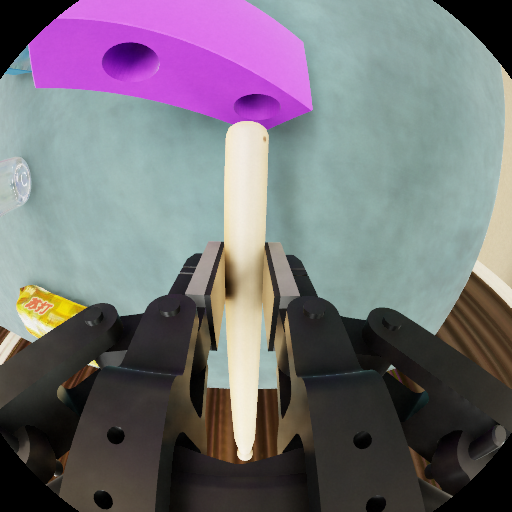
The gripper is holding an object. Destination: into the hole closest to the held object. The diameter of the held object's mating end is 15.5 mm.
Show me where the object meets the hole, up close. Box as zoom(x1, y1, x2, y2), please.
zoom(90, 0, 390, 300)
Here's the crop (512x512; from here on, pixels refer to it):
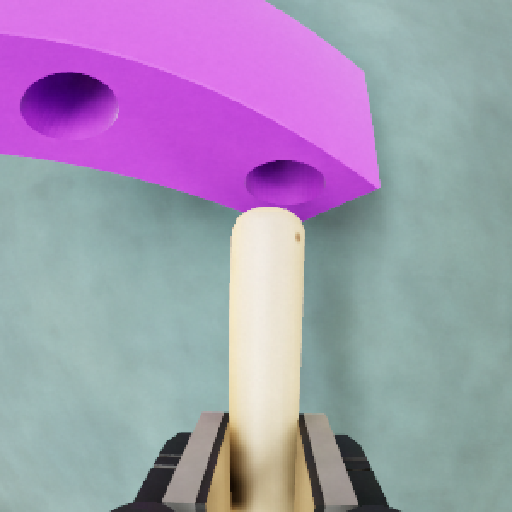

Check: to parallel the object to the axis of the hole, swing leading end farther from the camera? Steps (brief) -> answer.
If it were straight, the object would be seen about 58° from end-on
It's seen about 70° from end-on
Its back end leans 70 - 58 = 12° farther from the camera, so its leading end points closer to the camera
Answer: Yes

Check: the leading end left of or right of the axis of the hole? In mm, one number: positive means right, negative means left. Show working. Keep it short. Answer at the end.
Leading end at [269, 210], hole at [285, 184]
Gap along the axis ≈ 15.0 mm
Pushed straight in, it lands at [271, 160]
Its miss has a component of 14.7 px left
Scale that way ≈ 4.13 px/mm
Offset = 14.7 / 4.13 = 3.6 mm
Answer: -3.6

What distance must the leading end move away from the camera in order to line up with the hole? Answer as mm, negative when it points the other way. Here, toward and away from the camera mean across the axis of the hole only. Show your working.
Leading end at [269, 210], hole at [285, 184]
Gap along the axis ≈ 15.0 mm
Pushed straight in, it lands at [271, 160]
Its miss has a component of 23.8 px closer to the camera
Scale that way ≈ 2.32 px/mm
Offset = 23.8 / 2.32 = 10.3 mm
Answer: 10.3

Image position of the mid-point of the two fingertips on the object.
[262, 463]

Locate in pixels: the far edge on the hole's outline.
[284, 204]

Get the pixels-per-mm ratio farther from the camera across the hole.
2.1

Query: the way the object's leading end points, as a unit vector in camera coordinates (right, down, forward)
[0.03, -0.96, -0.27]
